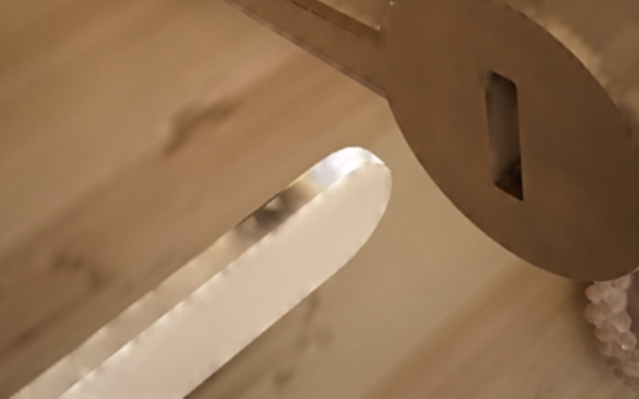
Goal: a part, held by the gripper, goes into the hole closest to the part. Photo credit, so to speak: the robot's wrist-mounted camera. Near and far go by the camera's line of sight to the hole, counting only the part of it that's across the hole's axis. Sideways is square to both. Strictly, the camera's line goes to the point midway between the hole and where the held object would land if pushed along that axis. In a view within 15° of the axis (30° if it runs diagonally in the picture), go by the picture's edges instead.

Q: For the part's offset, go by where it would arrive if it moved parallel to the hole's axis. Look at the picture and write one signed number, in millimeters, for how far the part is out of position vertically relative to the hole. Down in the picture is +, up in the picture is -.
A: -3.0 mm
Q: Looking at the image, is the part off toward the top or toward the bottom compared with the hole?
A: It's off toward the top of the image.
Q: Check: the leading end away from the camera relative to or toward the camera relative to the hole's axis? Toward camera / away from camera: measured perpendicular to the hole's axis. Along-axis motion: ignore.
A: Away
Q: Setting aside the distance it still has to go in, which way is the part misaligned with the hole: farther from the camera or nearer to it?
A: Farther
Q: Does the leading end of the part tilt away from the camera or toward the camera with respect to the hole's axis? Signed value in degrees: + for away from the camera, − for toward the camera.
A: -0.8
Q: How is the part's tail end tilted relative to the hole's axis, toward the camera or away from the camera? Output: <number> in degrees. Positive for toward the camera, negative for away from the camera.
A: -0.8
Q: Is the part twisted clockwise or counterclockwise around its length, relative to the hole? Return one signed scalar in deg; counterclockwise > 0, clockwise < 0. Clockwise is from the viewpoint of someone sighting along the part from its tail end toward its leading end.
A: -10.4
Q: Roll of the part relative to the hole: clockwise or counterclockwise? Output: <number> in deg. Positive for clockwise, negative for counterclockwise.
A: 10.4
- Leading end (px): (383, 175)
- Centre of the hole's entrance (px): (503, 136)
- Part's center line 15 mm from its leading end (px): (205, 315)
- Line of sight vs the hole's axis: 57.7°
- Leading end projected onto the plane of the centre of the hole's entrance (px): (458, 114)
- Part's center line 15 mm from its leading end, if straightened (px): (207, 315)
